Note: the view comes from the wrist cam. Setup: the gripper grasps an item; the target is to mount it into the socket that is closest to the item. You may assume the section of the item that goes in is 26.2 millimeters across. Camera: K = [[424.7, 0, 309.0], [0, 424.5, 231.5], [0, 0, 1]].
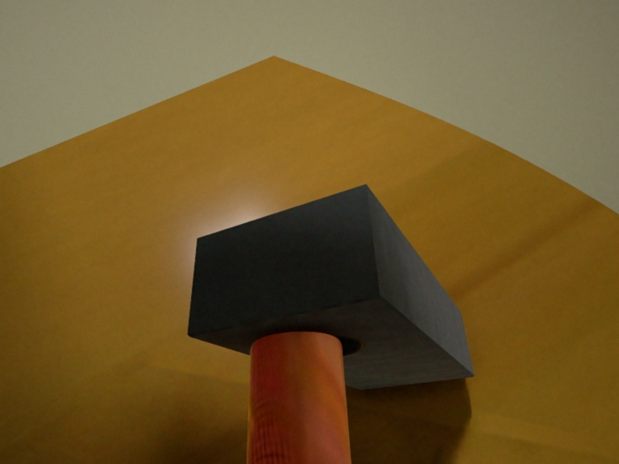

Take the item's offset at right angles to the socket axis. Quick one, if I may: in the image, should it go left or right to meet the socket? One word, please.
right
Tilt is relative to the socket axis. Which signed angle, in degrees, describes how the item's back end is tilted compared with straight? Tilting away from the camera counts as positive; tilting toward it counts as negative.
-3°
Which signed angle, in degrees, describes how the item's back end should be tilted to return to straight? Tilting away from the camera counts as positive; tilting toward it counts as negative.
+3°
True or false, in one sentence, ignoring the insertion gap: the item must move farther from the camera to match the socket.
True, it must move farther from the camera.
